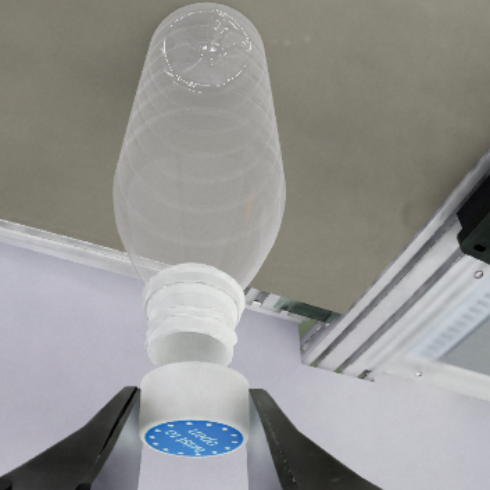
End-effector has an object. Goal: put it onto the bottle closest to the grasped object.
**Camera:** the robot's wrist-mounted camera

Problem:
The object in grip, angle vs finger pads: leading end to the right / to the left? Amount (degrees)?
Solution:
0.0°

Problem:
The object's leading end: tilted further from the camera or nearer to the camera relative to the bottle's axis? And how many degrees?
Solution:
nearer, 3.2°

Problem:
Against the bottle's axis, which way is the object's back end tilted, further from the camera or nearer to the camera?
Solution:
further

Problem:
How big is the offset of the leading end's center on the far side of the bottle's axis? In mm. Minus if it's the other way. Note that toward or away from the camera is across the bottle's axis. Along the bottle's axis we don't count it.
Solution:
0.1

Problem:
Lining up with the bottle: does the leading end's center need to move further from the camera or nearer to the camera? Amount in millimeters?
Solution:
nearer, 0.1 mm
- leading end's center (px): [194, 388]
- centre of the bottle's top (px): [190, 354]
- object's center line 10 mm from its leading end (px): [194, 421]
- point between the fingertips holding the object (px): [194, 384]
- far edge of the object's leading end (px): [193, 411]

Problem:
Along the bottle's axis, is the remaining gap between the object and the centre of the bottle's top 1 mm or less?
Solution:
no
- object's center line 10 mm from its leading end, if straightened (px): [193, 420]
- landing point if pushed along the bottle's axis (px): [196, 355]
